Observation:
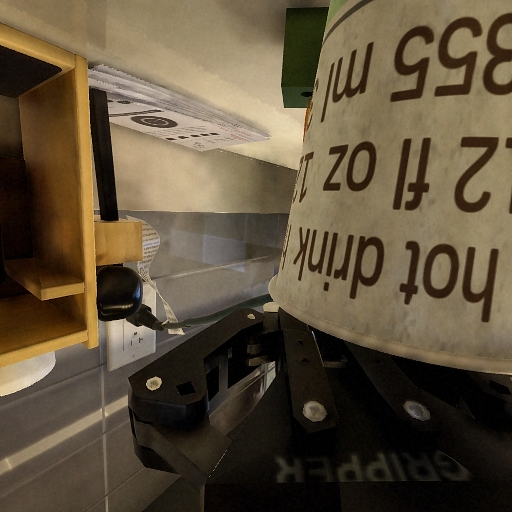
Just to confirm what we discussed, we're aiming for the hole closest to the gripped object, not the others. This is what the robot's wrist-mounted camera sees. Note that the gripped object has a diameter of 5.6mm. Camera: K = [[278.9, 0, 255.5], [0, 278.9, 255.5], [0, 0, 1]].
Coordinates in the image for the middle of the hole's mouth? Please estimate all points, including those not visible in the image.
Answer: [307, 94]
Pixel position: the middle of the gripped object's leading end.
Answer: [312, 96]
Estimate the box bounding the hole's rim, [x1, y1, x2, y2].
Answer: [300, 91, 314, 97]
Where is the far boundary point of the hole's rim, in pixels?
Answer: [307, 97]
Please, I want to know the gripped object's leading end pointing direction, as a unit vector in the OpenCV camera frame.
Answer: [0.04, -0.96, -0.29]
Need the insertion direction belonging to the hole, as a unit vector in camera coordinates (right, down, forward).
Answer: [0.06, -0.98, -0.18]
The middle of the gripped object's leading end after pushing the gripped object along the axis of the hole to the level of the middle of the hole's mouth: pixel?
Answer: [313, 92]
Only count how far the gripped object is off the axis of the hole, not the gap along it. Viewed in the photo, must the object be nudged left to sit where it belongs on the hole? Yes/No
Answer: Yes
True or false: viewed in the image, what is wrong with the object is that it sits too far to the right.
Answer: True
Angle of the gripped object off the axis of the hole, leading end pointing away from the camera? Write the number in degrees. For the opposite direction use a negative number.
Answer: -6
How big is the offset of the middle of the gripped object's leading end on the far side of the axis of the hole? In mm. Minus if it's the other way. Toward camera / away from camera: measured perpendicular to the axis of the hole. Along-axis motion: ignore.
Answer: -2
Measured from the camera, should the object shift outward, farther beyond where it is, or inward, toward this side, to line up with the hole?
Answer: Outward
